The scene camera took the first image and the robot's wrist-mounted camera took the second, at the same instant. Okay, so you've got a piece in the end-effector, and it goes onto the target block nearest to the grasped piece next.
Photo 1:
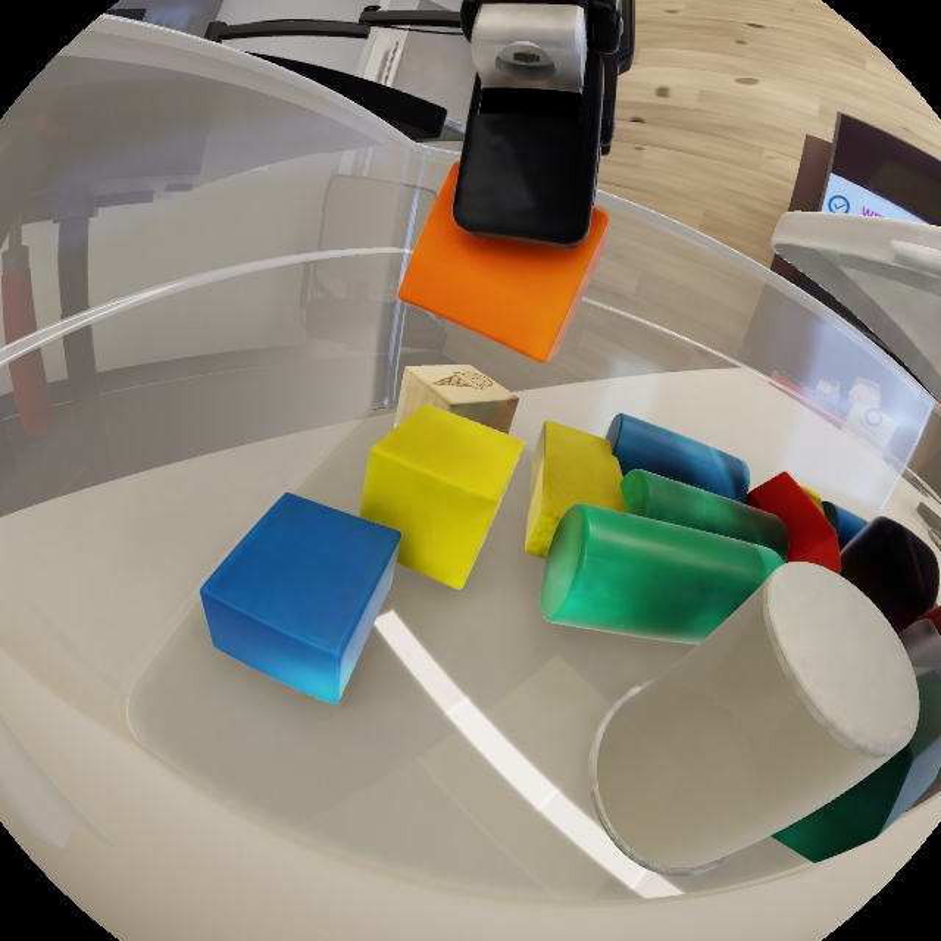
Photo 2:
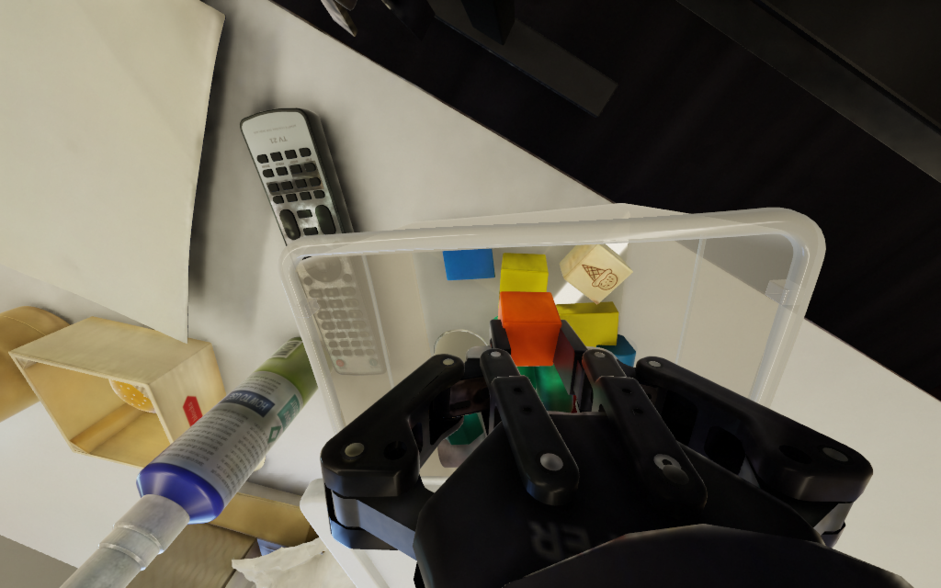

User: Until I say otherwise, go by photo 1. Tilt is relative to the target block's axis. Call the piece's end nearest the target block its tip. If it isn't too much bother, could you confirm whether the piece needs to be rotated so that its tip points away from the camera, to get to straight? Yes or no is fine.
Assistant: Yes
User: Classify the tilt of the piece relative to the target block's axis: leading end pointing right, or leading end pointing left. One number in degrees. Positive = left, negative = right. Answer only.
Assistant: 9.1
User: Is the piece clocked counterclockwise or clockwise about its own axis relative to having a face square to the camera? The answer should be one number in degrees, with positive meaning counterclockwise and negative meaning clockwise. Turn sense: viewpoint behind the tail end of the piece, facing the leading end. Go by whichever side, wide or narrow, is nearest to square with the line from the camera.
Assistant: -12.7
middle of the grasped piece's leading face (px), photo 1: (484, 329)
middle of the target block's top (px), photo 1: (455, 442)
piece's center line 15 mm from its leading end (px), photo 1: (514, 265)
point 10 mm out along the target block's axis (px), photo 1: (465, 404)
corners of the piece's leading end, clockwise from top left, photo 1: (393, 297), (444, 306), (555, 358), (544, 366)
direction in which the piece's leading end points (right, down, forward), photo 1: [-0.40, 0.83, 0.40]
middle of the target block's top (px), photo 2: (522, 291)
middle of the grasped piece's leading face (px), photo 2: (522, 312)
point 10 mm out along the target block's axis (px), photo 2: (522, 298)
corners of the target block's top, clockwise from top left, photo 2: (500, 269), (549, 272), (544, 313), (498, 309)
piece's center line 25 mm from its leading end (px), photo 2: (530, 341)
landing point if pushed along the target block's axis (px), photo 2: (522, 291)
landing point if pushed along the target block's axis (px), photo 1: (455, 442)
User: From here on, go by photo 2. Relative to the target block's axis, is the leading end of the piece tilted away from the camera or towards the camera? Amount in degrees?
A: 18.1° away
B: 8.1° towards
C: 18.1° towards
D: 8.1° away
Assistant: B
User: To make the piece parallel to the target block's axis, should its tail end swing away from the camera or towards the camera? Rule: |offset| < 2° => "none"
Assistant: towards
